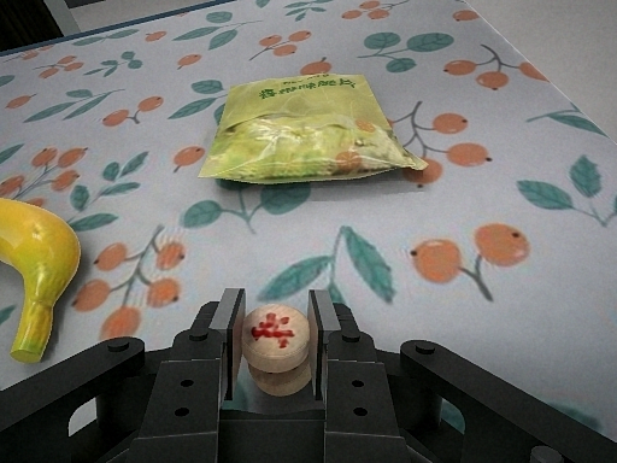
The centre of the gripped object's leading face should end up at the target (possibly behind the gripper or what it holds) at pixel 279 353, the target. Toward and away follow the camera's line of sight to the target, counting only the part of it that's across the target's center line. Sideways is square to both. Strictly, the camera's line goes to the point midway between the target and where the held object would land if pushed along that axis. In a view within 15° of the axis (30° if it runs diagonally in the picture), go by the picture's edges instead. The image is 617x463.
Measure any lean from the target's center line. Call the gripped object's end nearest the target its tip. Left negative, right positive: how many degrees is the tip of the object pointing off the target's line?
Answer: -17°
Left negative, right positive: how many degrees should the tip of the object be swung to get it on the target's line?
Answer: 17°
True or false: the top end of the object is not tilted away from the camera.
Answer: False
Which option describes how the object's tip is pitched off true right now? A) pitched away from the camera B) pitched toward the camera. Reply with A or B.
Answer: B
